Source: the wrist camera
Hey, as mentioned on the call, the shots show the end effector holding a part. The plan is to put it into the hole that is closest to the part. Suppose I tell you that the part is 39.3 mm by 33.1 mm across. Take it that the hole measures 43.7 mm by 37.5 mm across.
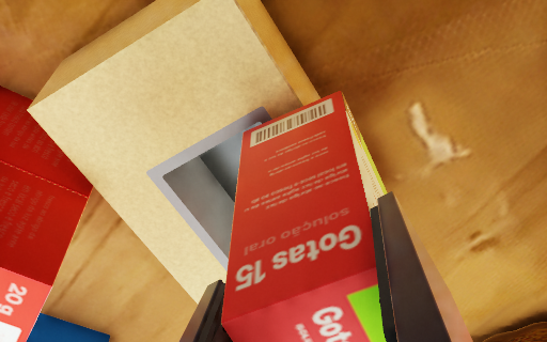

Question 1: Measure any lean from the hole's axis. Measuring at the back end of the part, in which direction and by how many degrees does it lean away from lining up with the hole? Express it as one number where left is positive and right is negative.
+1.9°
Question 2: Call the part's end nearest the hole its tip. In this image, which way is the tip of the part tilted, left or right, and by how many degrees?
Right, 1.9 degrees
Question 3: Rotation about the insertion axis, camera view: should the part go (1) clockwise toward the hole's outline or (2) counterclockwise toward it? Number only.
2
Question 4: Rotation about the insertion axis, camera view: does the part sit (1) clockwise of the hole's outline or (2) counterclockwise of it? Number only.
1
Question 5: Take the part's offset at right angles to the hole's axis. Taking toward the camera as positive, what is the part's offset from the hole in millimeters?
13.0 mm
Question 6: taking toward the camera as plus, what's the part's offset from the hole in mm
+13.0 mm
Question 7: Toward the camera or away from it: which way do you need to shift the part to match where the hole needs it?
Away
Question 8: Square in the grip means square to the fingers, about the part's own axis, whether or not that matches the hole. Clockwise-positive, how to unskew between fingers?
-6.3°
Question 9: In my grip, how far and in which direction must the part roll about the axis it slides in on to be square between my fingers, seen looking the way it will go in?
6.3° counterclockwise
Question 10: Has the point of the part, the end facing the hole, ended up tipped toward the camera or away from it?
Away from it
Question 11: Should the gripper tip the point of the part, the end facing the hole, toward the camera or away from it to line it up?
Toward the camera
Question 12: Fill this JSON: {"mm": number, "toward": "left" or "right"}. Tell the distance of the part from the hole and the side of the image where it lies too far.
{"mm": 23.4, "toward": "right"}
